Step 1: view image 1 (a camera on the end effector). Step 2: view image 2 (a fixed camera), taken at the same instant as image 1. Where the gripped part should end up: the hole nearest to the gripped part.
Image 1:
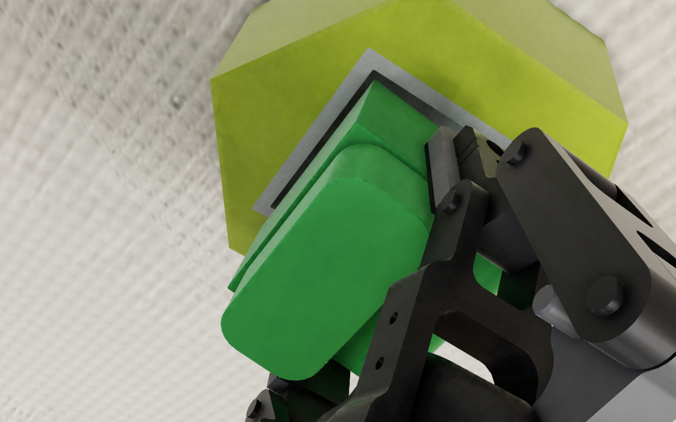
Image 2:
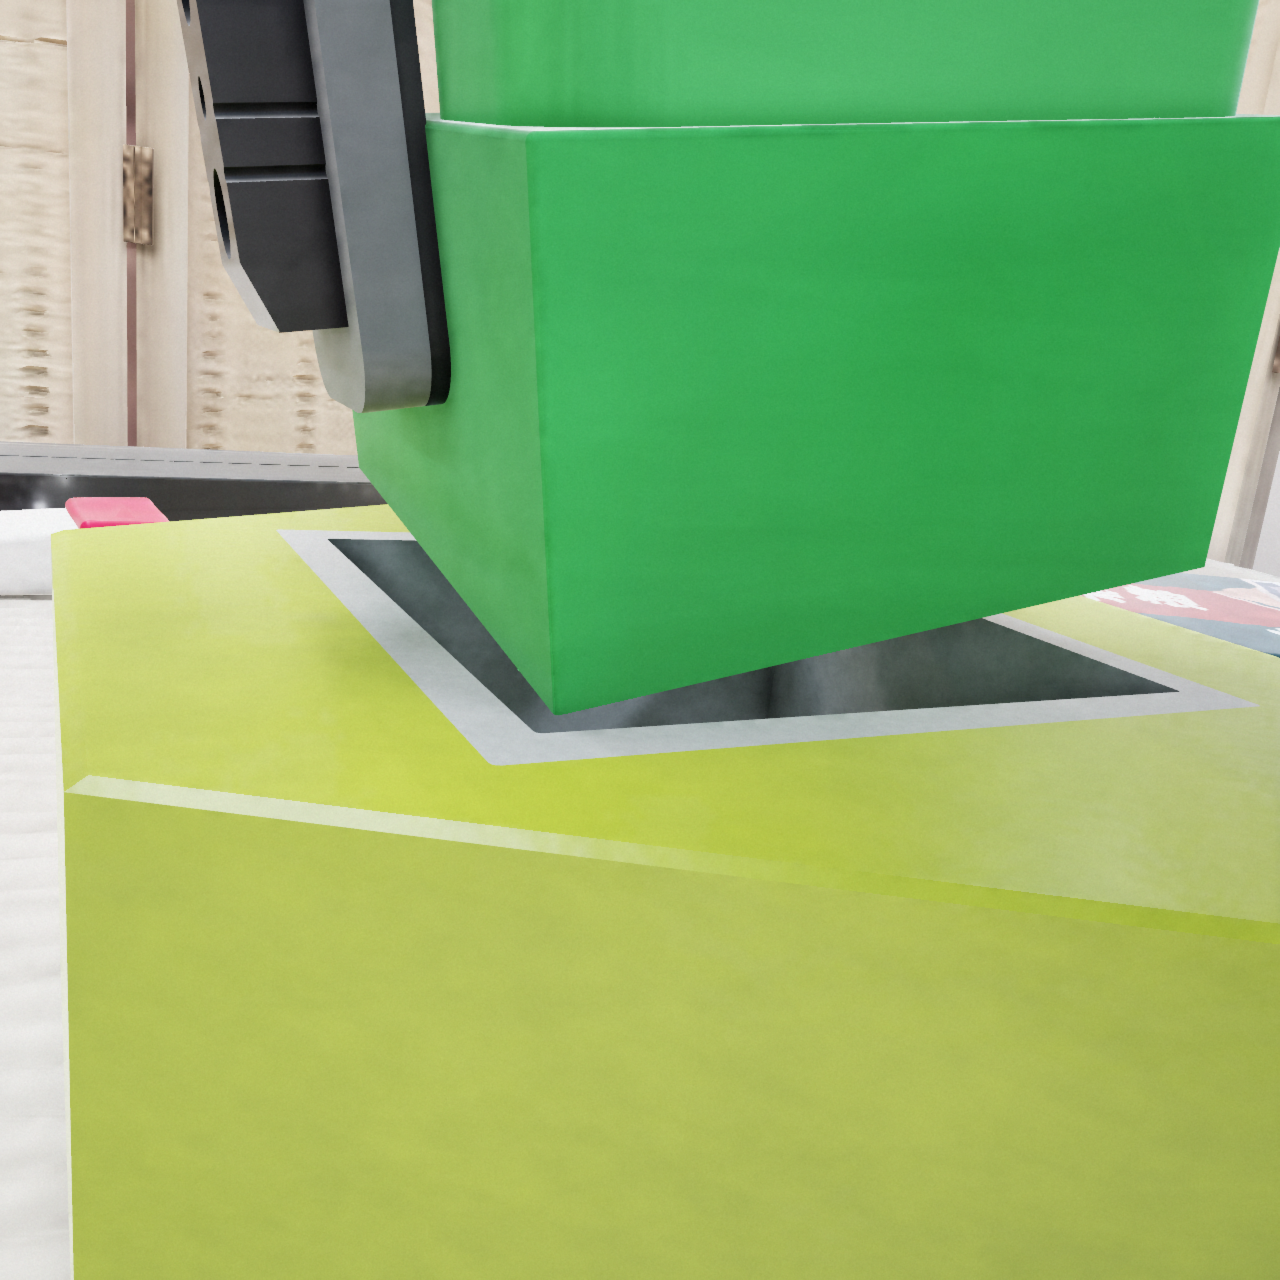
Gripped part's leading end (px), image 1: (395, 216)
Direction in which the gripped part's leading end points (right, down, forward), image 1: [0.17, -0.45, 0.88]
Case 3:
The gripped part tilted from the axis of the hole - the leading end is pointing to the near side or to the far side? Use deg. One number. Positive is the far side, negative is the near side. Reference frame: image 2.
12.1
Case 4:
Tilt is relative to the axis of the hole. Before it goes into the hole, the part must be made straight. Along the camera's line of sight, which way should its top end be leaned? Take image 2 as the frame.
Away from the camera
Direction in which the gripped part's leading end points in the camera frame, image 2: [0.00, 0.90, 0.44]
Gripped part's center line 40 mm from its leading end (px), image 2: (747, 72)
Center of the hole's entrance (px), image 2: (709, 607)
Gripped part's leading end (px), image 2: (732, 510)
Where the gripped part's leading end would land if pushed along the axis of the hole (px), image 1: (398, 195)
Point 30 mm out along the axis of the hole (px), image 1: (392, 259)
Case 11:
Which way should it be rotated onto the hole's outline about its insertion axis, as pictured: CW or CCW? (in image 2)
CCW
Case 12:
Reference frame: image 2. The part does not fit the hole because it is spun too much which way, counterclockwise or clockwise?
clockwise
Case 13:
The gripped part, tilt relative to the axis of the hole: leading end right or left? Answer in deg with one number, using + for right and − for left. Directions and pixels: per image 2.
5.3
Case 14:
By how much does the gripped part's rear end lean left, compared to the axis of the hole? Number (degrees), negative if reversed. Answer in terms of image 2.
5.3
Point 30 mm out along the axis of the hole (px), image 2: (747, 310)
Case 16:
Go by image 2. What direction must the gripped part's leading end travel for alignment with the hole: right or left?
Left
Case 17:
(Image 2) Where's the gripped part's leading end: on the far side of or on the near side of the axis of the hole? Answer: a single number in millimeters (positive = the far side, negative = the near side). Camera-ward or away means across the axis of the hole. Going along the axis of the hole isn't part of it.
-0.2
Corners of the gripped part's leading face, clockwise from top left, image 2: (358, 466), (823, 404), (1207, 566), (554, 716)
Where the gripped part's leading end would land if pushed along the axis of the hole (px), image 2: (719, 609)
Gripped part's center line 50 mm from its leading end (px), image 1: (376, 308)
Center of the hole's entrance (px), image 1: (401, 195)
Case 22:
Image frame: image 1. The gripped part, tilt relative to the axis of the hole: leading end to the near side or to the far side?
Far side
